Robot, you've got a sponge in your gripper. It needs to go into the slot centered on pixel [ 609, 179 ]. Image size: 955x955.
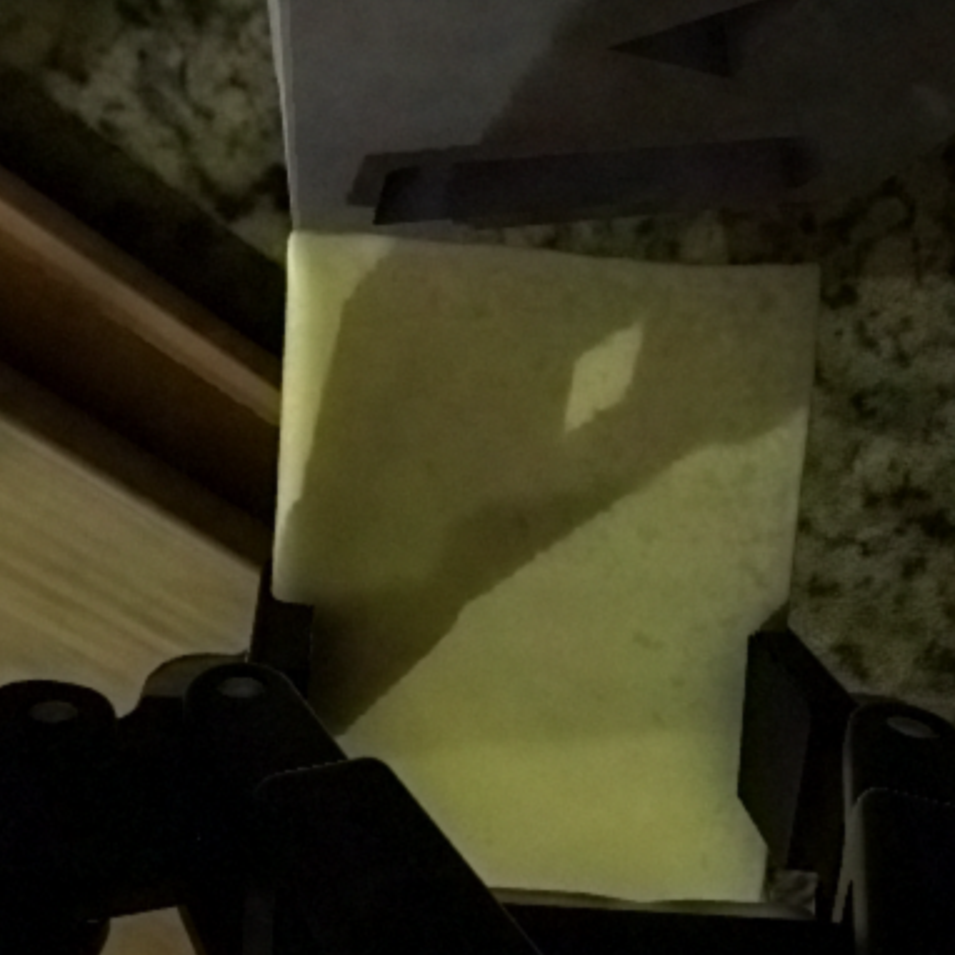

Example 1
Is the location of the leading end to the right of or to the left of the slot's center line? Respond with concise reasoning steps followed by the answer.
Leading end at [543, 250], slot at [609, 179]
Gap along the axis ≈ 14.5 mm
Pushed straight in, it lands at [529, 151]
Its miss has a component of 75.0 px to the left
Scale that way ≈ 6.91 px/mm
Offset = 75.0 / 6.91 = 10.9 mm
Answer: left
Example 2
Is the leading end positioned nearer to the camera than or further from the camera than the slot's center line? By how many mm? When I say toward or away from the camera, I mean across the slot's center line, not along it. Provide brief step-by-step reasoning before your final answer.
Leading end at [543, 250], slot at [609, 179]
Gap along the axis ≈ 14.5 mm
Pushed straight in, it lands at [529, 151]
Its miss has a component of 41.4 px nearer to the camera
Scale that way ≈ 2.26 px/mm
Offset = 41.4 / 2.26 = 18.3 mm
Answer: 18.3 mm nearer
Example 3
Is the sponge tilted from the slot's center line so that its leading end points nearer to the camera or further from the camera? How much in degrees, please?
10 degrees nearer
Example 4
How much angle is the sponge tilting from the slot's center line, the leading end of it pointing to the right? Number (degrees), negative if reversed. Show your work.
Leading end at [543, 250]
50 mm back along its center line: [517, 604]
If it were straight, that would be at [593, 615]
The difference has a component of 79.0 px to the left
At about 7.4 px/mm, that's 79.0 / 7.4 = 10.7 mm
Its tail end leans asin(10.7 / 50) = 12° that way, so its leading end points to the right
Answer: +12
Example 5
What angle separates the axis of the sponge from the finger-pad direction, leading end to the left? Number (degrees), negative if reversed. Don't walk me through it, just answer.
0
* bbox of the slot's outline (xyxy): [373, 127, 877, 225]
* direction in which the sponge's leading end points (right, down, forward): [0.06, -1.00, -0.05]
